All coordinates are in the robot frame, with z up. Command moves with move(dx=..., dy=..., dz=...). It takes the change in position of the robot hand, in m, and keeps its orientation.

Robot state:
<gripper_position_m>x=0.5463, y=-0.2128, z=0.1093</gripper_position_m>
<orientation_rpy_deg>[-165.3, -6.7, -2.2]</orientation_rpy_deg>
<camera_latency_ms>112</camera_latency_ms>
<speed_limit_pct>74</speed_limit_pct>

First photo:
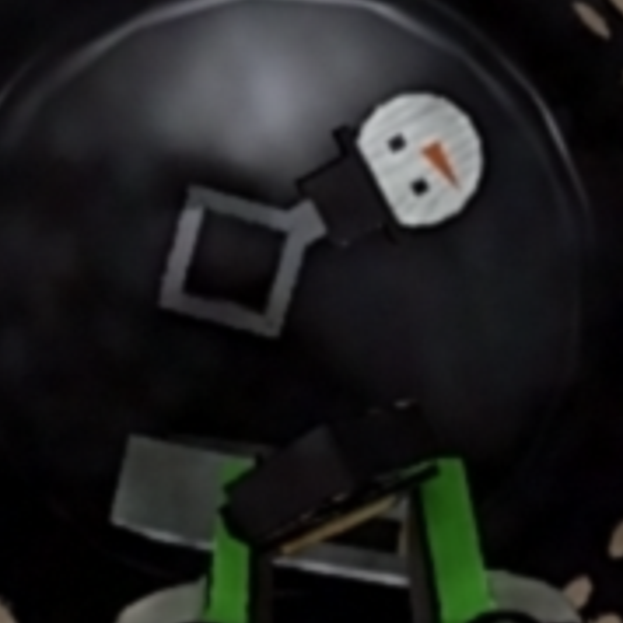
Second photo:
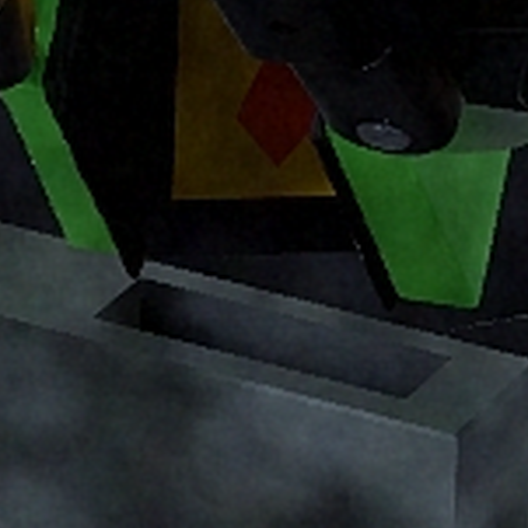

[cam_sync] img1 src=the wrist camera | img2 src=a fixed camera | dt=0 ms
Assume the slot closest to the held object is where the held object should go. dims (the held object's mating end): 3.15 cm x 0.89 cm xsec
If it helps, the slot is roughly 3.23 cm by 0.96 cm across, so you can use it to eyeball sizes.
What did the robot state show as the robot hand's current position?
x=0.5463, y=-0.2128, z=0.1093
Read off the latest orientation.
[-165.3, -6.7, -2.2]
